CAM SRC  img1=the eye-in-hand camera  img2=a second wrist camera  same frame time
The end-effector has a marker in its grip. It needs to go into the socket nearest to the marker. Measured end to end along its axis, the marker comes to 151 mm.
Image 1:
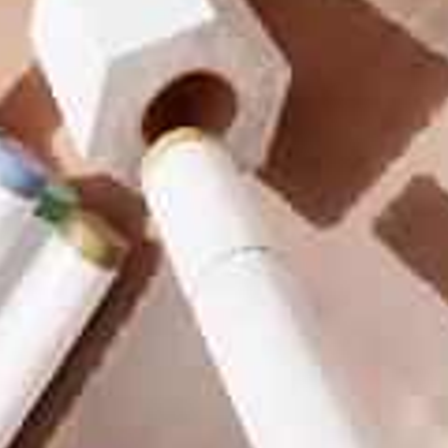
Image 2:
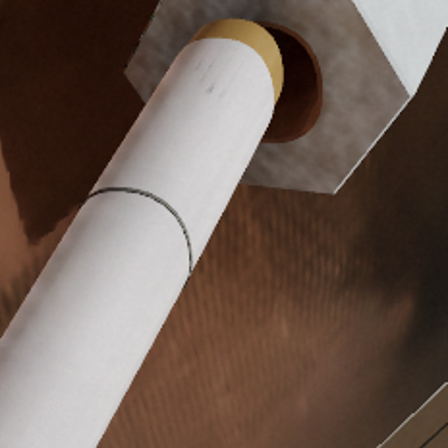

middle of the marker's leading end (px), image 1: (177,159)
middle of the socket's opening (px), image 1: (189,115)
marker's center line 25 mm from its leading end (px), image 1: (219,245)
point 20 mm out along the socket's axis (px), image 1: (224,178)
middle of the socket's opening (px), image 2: (260,84)
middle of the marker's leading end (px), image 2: (238,64)
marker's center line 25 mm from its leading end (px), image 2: (168,185)
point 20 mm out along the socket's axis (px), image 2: (208,179)
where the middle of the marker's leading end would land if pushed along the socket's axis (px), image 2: (251,41)
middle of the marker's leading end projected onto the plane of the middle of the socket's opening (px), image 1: (169,143)
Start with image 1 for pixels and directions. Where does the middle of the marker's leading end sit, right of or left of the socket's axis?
left
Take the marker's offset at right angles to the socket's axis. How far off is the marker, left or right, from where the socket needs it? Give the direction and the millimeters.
5.4 mm left
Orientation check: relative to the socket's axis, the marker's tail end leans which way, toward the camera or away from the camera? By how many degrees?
0°
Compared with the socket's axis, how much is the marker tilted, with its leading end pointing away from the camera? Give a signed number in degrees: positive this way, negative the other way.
0
